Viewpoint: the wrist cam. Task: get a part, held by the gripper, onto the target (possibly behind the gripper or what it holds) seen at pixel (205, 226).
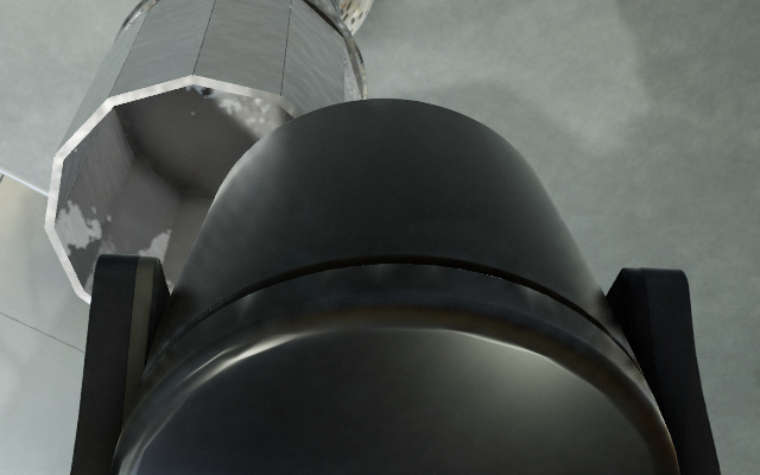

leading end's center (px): [379, 251]
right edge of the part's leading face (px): [552, 263]
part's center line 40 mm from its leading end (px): [394, 454]
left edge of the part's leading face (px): [204, 239]
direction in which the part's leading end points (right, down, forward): [-0.01, -0.52, 0.85]
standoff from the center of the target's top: 11 mm
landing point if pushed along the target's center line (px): [377, 214]

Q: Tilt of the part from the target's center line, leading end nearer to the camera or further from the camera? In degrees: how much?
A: nearer, 3°

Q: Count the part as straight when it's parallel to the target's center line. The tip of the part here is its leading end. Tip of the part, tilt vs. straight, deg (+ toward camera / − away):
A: 3°

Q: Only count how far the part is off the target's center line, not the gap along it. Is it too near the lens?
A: Yes

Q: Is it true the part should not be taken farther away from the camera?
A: No

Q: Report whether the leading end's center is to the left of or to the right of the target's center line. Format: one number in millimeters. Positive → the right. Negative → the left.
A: 26

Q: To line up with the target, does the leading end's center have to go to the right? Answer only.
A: no

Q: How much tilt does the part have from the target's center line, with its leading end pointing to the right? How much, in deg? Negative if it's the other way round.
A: -1
